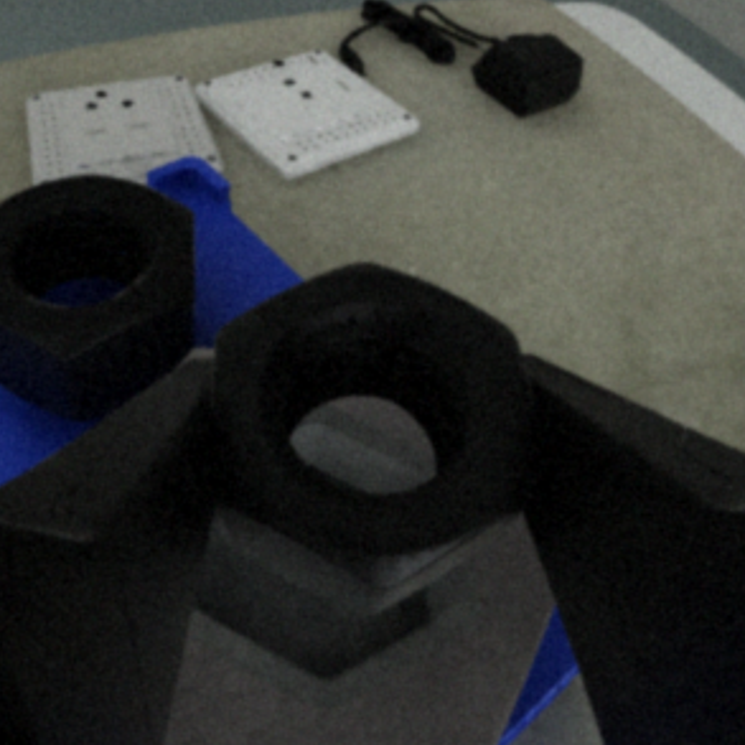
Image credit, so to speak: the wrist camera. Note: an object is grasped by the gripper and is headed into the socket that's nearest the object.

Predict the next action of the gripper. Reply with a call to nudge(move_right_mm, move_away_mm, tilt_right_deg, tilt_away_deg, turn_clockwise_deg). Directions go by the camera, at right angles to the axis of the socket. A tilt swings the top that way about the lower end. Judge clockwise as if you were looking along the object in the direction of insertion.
nudge(-2.6, -4.4, 1, 11, 0)
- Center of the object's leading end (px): (357, 472)
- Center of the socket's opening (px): (320, 541)
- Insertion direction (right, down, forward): [-0.07, 0.71, 0.70]
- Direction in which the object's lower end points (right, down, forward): [0.00, 0.58, 0.81]
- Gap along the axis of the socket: 18.9 mm
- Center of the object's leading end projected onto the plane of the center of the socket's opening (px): (341, 524)
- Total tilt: 11°
